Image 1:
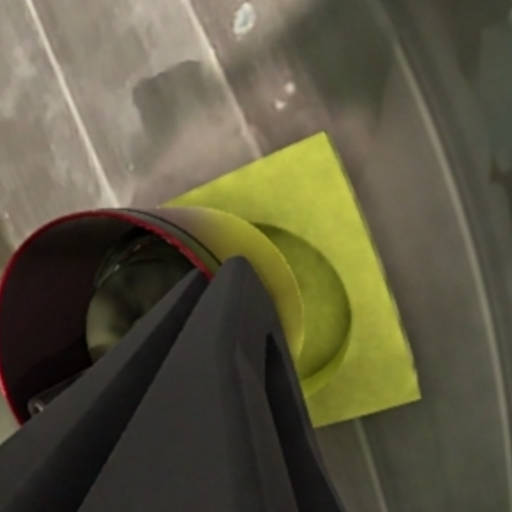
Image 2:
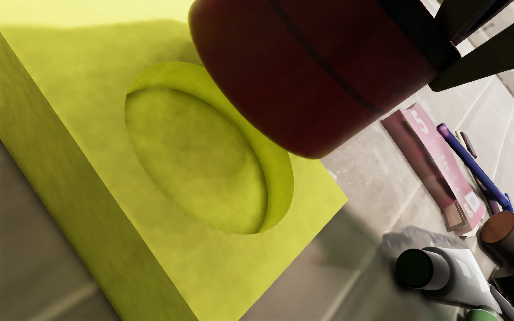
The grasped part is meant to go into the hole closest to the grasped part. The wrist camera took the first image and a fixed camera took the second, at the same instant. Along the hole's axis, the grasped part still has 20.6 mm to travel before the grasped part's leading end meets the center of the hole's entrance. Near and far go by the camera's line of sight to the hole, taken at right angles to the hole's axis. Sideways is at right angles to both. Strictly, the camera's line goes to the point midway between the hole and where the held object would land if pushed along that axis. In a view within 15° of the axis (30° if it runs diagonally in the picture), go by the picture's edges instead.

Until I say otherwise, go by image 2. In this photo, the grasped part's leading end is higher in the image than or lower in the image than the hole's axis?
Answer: higher
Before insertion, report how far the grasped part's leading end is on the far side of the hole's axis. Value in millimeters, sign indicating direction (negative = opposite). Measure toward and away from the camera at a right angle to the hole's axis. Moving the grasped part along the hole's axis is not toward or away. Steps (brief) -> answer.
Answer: Image 2: leading end at (263, 80), hole at (219, 141)
Image 1: leading end at (195, 318), hole at (250, 322)
Let g be the gap along the axis, d the offset away from image 2's camera, and s the offset downward in image 2
s ≈ -4.8 mm
In image 2 it looks 24.8 mm out along the axis: 0.78 g + 0.63 d + 0.01 s = 24.8
In image 1 it looks -14.7 mm across the axis (right is positive): -0.9 d + 0.44 s = -14.7
Solving: g = 20.6 mm, d = 14.0 mm
Answer: 14.0
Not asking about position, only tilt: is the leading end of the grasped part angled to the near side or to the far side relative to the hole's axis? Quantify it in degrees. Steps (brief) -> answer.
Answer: If it were straight, the grasped part would be seen about 61° from end-on
It's seen about 70° from end-on
Its tail end leans 70 - 61 = 9° to the far side, so its leading end points to the near side
Answer: 9 deg to the near side
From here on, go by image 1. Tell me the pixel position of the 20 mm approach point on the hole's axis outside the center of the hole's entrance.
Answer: (235, 347)
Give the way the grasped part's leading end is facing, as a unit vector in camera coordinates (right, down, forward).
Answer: [0.41, -0.13, 0.90]
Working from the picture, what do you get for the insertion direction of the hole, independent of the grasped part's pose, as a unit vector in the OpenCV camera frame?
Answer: [0.35, -0.28, 0.90]
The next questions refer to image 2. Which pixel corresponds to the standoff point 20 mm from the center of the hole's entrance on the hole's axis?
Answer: (256, 107)
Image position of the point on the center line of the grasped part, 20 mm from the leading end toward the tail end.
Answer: (308, 39)
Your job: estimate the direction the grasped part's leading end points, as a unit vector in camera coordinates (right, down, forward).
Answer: [-0.70, 0.55, 0.46]
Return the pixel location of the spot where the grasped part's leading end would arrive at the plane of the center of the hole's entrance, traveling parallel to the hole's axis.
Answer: (227, 114)
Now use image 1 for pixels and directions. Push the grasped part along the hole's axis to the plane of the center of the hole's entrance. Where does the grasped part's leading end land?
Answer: (215, 295)
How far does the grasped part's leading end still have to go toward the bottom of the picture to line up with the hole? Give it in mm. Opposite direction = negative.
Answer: 7.9
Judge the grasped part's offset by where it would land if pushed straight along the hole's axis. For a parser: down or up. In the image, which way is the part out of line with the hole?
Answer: up
